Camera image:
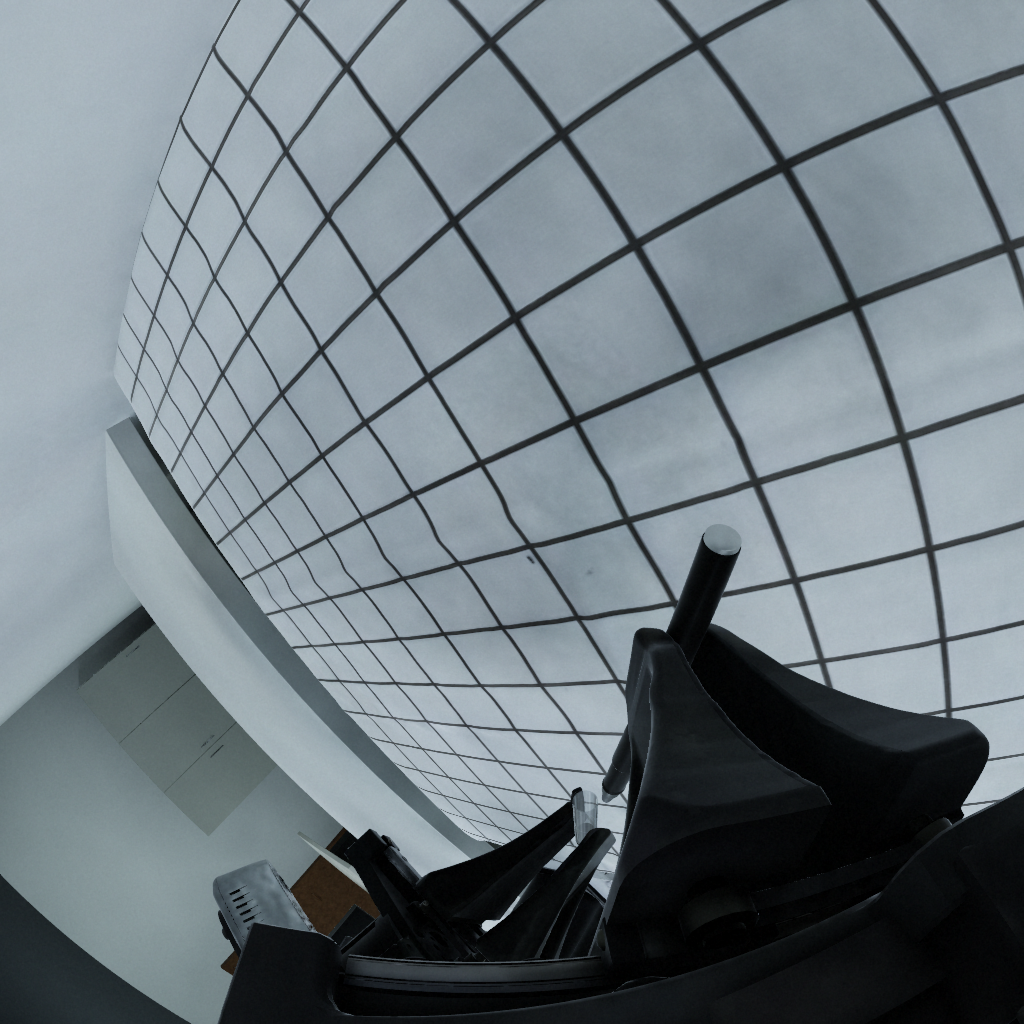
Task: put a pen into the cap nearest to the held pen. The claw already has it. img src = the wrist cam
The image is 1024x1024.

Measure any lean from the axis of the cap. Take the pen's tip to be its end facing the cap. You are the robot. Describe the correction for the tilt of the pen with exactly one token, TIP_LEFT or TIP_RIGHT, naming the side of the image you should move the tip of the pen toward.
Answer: TIP_RIGHT
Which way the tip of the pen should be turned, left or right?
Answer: It should be turned to the right.
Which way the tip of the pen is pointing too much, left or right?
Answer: It points too much to the left.
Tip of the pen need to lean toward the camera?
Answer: Yes
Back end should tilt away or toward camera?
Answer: away
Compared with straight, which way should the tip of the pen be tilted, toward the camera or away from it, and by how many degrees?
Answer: Toward the camera, 5°
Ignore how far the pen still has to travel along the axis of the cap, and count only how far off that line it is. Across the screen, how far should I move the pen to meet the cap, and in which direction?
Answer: 8.0 mm to the left
